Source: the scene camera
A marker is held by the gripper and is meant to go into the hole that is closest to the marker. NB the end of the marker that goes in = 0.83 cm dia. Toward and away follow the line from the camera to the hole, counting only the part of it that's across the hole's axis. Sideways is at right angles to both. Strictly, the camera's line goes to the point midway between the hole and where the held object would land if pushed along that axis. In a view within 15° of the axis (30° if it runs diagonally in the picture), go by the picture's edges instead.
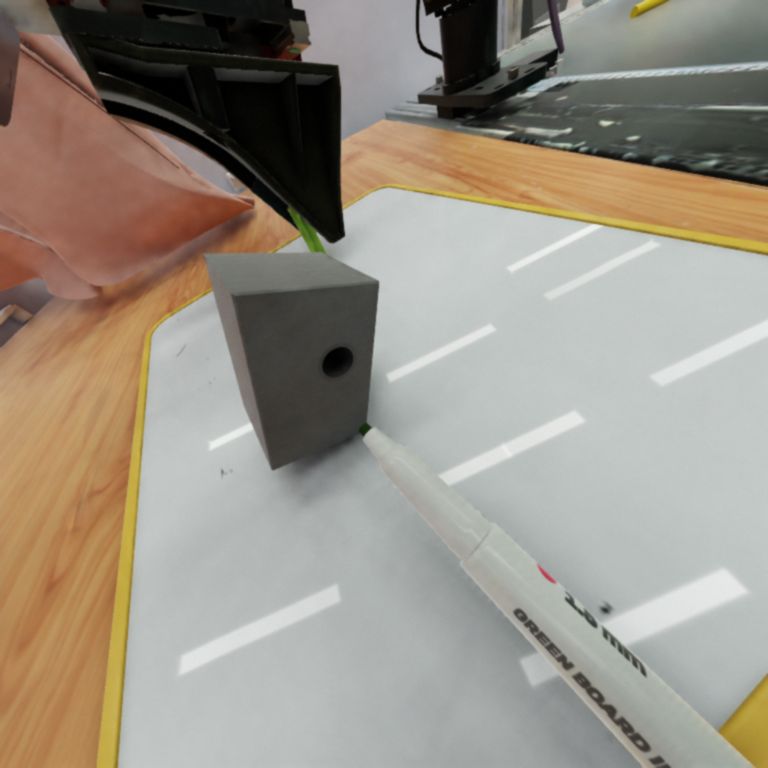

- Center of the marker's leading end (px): [363, 427]
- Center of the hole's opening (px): [338, 362]
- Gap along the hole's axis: 26 mm
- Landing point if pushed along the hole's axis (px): [317, 374]
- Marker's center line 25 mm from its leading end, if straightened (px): [436, 513]
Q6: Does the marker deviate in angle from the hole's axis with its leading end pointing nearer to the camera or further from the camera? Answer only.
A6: Nearer
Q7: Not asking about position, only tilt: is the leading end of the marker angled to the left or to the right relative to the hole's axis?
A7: Left
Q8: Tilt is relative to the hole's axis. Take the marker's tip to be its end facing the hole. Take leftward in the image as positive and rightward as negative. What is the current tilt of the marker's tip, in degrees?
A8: 3.1°
